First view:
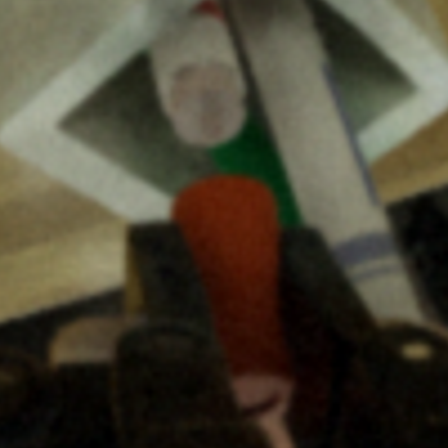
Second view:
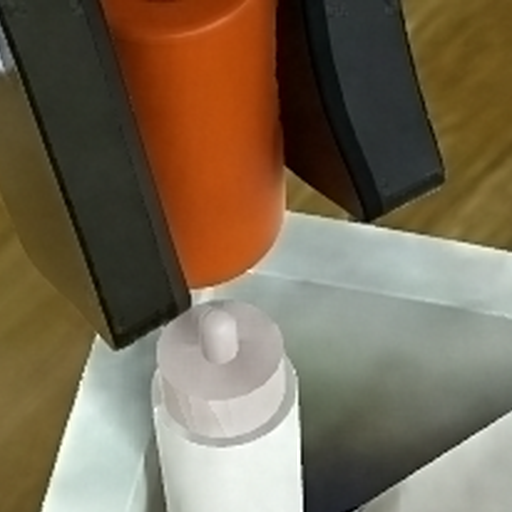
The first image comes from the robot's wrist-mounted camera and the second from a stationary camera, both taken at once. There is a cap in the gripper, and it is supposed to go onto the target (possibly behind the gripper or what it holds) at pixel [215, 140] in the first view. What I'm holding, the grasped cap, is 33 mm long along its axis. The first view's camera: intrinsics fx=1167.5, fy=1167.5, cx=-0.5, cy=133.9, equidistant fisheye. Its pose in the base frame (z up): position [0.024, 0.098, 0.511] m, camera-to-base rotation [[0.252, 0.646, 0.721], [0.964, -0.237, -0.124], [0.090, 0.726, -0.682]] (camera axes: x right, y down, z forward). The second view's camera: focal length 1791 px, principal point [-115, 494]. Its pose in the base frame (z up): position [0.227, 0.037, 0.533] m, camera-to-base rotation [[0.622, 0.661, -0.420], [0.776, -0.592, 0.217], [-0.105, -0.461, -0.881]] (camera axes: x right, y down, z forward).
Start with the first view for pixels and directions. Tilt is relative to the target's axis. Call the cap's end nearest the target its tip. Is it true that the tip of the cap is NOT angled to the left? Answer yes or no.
yes
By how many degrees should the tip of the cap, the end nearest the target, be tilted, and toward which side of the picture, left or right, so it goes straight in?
6° to the left
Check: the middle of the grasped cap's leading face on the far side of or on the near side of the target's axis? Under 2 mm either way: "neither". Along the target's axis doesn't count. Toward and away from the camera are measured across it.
Near side
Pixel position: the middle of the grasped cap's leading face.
[222, 208]
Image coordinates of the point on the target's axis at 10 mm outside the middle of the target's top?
[229, 188]
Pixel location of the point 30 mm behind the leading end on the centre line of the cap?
[245, 382]
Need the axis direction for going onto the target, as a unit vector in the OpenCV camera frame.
[-0.09, -0.73, 0.68]
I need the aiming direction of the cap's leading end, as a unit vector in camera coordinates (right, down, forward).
[0.02, -0.73, 0.68]
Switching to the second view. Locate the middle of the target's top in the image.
[218, 316]
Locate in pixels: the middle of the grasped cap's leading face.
[190, 212]
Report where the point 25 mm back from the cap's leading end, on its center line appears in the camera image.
[174, 24]
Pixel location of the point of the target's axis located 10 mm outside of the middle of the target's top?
[225, 254]
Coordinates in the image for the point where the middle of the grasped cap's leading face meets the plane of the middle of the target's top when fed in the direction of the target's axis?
[183, 311]
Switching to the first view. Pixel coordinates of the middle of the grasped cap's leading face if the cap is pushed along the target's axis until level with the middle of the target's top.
[201, 132]
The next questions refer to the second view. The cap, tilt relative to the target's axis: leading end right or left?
Right
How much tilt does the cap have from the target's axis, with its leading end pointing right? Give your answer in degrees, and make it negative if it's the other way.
5
